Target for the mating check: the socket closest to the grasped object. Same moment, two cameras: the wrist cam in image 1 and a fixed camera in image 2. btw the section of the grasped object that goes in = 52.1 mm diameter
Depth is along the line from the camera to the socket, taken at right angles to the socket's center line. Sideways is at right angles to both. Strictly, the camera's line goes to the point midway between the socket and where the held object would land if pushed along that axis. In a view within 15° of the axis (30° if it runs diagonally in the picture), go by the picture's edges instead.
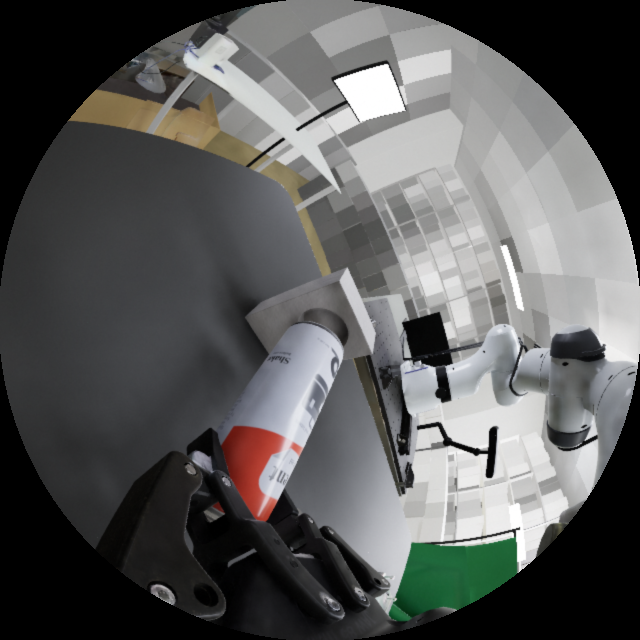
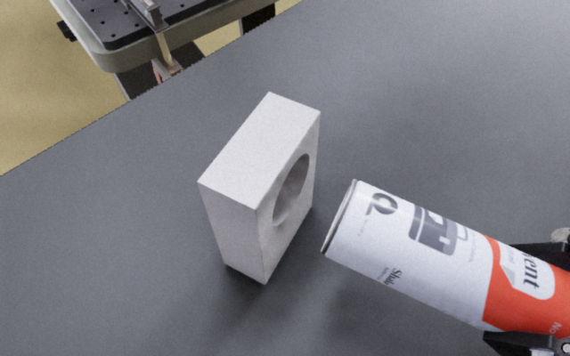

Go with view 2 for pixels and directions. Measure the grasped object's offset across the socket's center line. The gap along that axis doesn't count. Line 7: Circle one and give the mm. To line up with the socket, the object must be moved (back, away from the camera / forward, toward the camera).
Back, away from the camera, 12.0 mm
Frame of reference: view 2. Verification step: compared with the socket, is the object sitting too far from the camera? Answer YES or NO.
NO
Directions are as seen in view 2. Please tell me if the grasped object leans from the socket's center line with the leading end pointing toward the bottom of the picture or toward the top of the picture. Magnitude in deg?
0°
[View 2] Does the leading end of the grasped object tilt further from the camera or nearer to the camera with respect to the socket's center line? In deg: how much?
Nearer, 8°
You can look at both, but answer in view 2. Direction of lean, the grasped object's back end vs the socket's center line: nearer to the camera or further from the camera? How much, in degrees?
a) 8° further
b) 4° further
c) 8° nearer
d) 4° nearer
a
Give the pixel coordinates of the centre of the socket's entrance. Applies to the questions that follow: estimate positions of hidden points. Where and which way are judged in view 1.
(322,331)
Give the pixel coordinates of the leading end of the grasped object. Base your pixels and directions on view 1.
(314,344)
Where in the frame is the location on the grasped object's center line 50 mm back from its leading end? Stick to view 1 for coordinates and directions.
(288,392)
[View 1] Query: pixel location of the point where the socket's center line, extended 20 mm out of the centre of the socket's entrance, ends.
(316,343)
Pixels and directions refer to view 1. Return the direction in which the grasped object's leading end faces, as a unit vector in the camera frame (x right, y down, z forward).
[0.36, -0.59, 0.72]
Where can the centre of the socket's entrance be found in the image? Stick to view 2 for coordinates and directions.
(291,190)
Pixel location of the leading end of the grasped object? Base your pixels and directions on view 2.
(336,215)
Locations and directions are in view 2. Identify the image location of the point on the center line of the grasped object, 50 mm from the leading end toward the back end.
(412,250)
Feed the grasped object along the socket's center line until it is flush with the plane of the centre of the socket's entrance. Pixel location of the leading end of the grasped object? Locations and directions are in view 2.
(285,192)
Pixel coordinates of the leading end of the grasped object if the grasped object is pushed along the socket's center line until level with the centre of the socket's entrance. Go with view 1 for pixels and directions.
(326,322)
